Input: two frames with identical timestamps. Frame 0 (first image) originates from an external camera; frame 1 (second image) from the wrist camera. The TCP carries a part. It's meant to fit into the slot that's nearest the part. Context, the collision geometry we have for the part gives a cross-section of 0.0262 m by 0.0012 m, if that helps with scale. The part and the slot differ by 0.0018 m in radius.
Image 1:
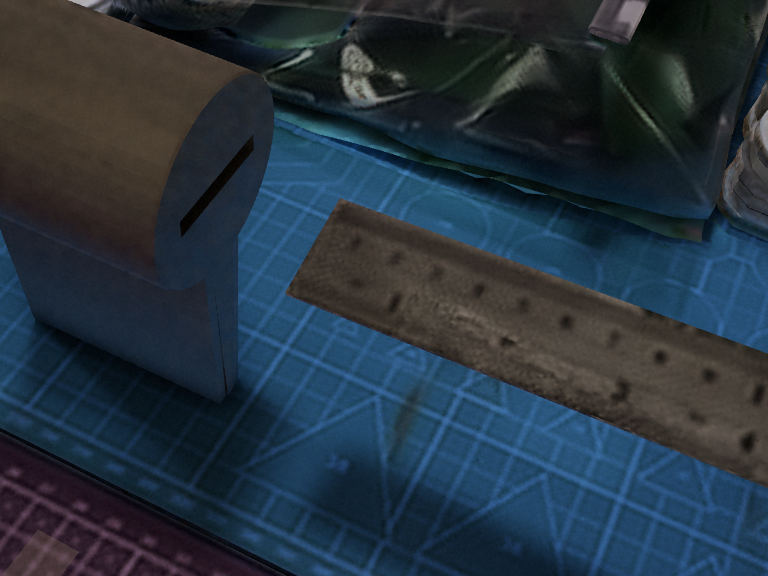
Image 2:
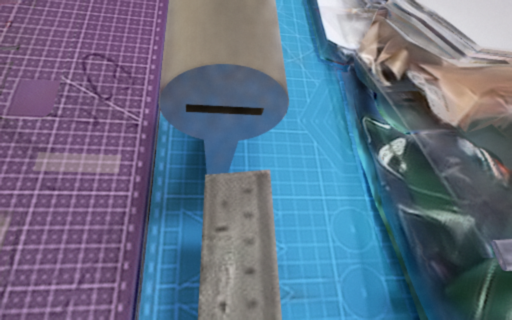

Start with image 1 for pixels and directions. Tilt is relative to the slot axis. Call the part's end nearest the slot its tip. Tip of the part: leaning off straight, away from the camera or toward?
Away
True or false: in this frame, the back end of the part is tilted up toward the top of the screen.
True
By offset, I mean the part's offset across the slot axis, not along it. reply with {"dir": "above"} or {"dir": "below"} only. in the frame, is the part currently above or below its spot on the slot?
{"dir": "below"}
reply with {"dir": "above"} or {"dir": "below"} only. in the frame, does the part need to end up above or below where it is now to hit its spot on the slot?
{"dir": "above"}
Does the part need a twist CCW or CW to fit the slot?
It needs a 14° twist CW.
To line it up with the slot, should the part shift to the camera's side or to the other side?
the camera's side
